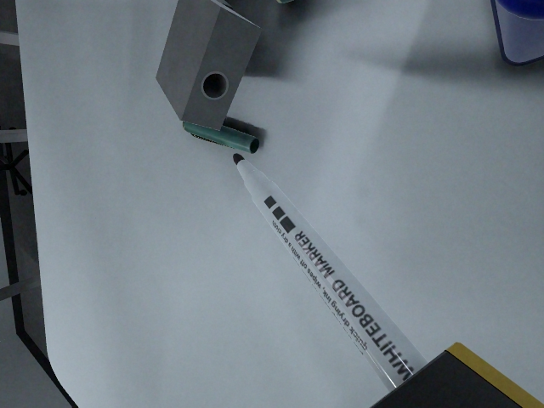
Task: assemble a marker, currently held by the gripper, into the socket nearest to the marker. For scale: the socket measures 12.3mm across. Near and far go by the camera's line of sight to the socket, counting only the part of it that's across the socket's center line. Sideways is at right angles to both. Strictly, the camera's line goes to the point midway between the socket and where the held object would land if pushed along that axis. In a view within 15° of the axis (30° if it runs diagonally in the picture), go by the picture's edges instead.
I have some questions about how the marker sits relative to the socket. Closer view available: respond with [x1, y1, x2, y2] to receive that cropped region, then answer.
[110, 40, 340, 270]
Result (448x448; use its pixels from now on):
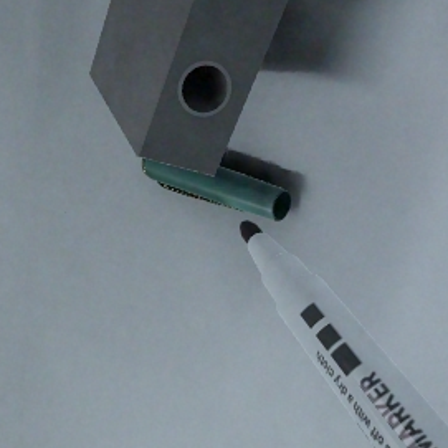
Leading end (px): (243, 222)
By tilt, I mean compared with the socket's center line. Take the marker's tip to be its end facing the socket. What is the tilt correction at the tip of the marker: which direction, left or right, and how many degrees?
Right, 2°
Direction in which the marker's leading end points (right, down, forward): [-0.48, -0.61, 0.63]
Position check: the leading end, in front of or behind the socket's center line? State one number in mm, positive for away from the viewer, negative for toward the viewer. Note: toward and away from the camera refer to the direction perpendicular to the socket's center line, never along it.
11.6
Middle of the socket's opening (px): (205, 89)
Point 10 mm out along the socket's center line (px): (218, 105)
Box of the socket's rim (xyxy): [182, 65, 227, 112]
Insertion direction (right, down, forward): [-0.45, -0.62, 0.64]
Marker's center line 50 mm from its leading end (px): (353, 363)
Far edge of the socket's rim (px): (218, 107)
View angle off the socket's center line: 28 degrees
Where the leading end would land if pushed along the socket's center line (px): (192, 152)
